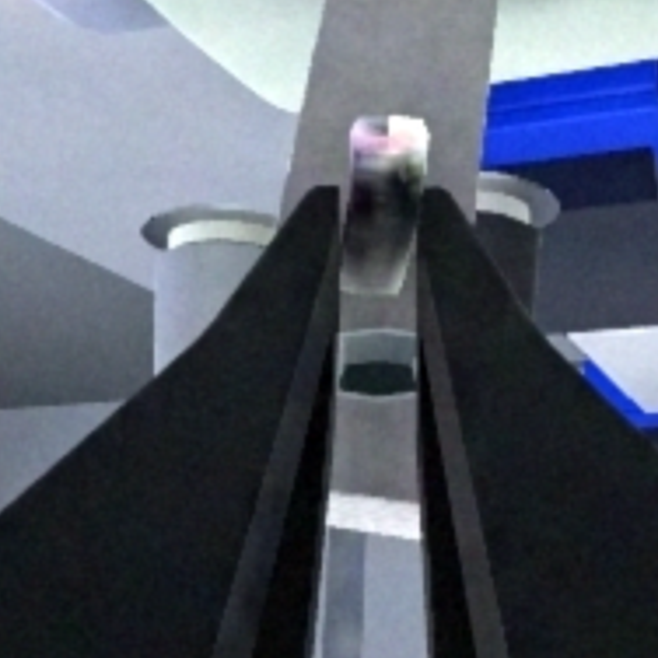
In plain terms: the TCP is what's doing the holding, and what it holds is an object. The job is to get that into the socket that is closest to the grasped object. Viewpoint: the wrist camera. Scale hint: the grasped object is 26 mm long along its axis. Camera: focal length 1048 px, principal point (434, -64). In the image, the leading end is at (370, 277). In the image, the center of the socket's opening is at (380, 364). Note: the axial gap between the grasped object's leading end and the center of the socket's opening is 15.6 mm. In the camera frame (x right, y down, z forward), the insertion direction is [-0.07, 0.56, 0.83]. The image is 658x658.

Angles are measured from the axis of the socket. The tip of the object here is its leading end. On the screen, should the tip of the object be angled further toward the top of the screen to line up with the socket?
Yes

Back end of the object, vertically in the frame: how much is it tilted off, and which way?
14°, up

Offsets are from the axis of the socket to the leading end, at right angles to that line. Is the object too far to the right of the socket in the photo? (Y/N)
N

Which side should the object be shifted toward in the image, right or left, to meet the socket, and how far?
Right, 2 mm

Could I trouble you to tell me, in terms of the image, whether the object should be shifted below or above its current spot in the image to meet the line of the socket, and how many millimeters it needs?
Below, 6 mm

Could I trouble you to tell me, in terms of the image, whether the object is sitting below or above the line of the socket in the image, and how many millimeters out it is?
Above, 6 mm

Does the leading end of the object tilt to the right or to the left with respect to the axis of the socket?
Left

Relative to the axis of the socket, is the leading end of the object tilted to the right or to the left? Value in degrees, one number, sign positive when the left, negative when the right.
3

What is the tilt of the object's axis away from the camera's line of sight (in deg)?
31°

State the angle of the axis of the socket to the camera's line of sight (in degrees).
12°

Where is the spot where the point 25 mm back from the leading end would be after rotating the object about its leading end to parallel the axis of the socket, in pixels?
(375, 199)

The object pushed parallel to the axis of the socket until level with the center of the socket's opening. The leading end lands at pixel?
(367, 313)
